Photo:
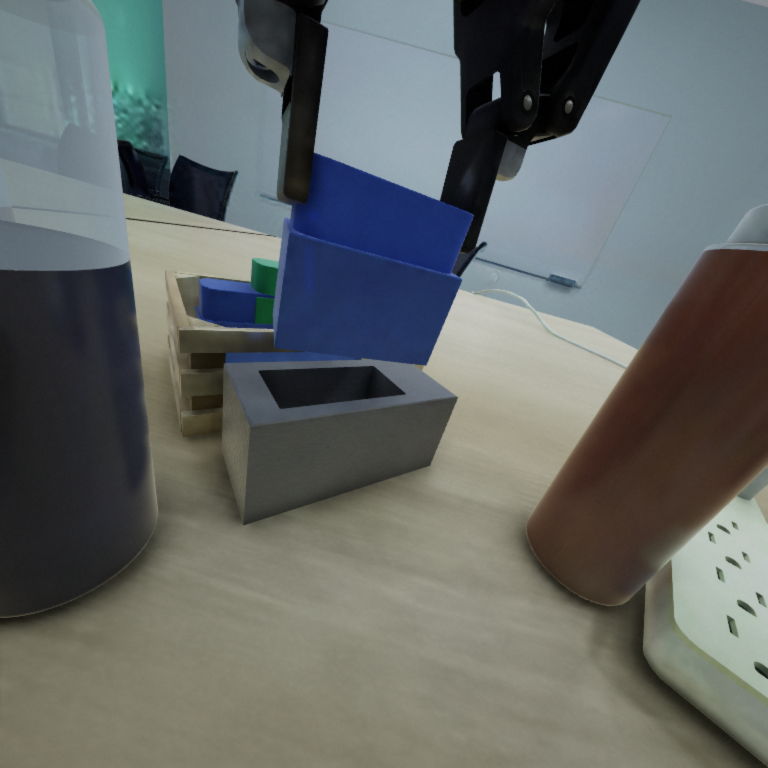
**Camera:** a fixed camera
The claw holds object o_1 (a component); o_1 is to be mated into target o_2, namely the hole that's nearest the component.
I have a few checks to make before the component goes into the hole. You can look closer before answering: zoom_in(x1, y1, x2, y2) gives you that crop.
zoom_in(130, 130, 500, 500)
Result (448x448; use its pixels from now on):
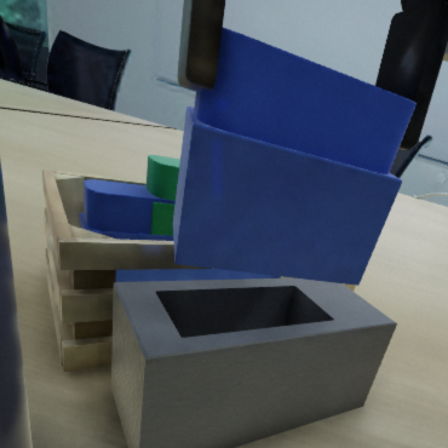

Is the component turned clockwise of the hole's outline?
Yes.

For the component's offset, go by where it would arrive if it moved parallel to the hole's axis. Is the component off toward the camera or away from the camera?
toward the camera

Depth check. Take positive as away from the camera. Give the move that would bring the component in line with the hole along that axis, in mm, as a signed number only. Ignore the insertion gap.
+5

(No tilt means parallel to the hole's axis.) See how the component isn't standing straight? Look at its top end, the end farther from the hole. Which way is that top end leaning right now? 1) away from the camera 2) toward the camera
2

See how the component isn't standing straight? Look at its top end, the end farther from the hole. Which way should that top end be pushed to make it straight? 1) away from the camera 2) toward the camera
1

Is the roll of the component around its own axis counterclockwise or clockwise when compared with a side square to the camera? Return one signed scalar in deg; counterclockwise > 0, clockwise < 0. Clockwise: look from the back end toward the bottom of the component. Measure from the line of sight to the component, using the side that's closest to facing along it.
19

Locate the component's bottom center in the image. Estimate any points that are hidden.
(267, 254)

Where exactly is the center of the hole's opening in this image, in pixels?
(250, 306)

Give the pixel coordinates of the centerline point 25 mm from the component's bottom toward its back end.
(285, 184)

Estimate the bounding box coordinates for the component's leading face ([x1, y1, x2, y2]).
[172, 222, 359, 285]

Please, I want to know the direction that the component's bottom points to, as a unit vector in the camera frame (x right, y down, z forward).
[-0.29, 0.82, 0.49]

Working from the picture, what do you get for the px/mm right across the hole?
2.6

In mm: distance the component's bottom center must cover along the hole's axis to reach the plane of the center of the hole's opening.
24 mm

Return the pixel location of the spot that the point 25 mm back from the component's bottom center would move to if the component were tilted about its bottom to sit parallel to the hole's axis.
(282, 182)

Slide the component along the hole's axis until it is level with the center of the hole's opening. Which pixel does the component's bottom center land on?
(254, 313)

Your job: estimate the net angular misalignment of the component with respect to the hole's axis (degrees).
5
